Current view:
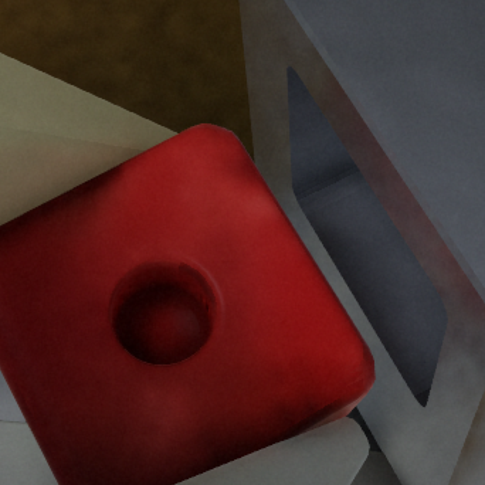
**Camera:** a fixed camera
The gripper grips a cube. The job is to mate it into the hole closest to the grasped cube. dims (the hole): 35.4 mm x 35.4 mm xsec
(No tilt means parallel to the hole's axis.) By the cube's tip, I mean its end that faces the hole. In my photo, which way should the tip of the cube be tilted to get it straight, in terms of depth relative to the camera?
Toward the camera
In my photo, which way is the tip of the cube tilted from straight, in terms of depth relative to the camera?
Away from the camera
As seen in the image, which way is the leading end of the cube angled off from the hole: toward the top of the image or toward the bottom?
top
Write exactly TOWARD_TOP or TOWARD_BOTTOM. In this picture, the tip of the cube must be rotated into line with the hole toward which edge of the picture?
TOWARD_BOTTOM
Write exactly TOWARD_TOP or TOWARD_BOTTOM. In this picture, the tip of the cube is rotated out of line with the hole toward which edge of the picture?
TOWARD_TOP
